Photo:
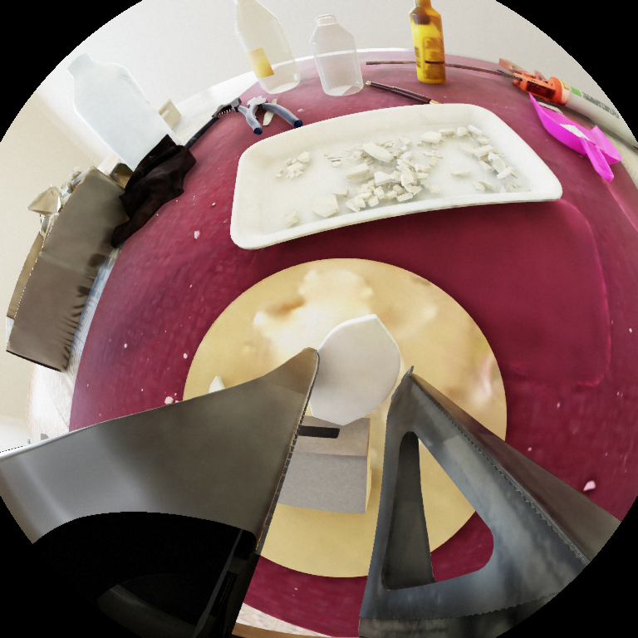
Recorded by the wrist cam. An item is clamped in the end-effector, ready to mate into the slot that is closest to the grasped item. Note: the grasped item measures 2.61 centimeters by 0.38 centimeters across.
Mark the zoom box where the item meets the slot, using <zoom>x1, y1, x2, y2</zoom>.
<zoom>240, 290, 460, 510</zoom>
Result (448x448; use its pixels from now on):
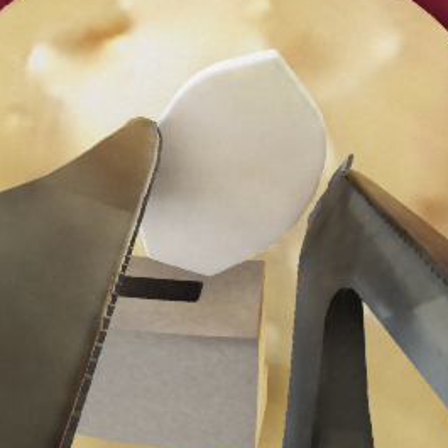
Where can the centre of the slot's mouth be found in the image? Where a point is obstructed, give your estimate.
(124, 286)
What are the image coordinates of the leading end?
(177, 263)
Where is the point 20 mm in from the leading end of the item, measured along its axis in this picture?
(223, 179)
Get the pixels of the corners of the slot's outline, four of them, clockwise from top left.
(60, 269), (204, 280), (198, 302), (46, 287)
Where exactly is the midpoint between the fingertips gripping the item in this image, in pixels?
(238, 177)
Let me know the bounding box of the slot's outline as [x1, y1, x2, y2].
[46, 269, 204, 302]
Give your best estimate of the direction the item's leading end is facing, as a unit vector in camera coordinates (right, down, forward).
[-0.32, 0.85, 0.42]
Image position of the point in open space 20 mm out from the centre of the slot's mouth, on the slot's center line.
(110, 191)
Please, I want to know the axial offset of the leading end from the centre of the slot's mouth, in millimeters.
7.1 mm
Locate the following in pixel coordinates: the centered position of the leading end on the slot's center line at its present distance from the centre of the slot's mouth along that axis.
(119, 255)
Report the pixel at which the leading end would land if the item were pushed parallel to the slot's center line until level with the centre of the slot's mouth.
(180, 294)
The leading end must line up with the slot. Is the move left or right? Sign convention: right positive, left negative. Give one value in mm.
-9.9
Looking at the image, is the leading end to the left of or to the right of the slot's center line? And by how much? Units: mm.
right, 9.9 mm
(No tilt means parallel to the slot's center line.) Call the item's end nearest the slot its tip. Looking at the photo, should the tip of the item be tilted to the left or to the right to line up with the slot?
To the right.
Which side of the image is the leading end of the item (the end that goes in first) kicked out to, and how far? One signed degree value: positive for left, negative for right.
22°
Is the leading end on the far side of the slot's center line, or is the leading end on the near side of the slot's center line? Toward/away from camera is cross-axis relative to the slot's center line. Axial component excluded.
near side
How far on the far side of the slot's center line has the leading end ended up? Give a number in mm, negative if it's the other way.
-4.7
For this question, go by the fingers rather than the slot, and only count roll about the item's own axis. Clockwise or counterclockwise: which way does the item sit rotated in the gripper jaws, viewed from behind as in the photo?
Clockwise
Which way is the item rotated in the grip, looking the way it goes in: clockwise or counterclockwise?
clockwise
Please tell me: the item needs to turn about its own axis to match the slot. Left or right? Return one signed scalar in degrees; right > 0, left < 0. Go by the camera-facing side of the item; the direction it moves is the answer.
-1
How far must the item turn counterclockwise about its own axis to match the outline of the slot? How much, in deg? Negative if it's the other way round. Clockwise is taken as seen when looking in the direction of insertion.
-1
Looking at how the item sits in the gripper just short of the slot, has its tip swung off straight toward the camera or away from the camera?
Its tip has swung 17° away from the camera.
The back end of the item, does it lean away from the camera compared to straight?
No
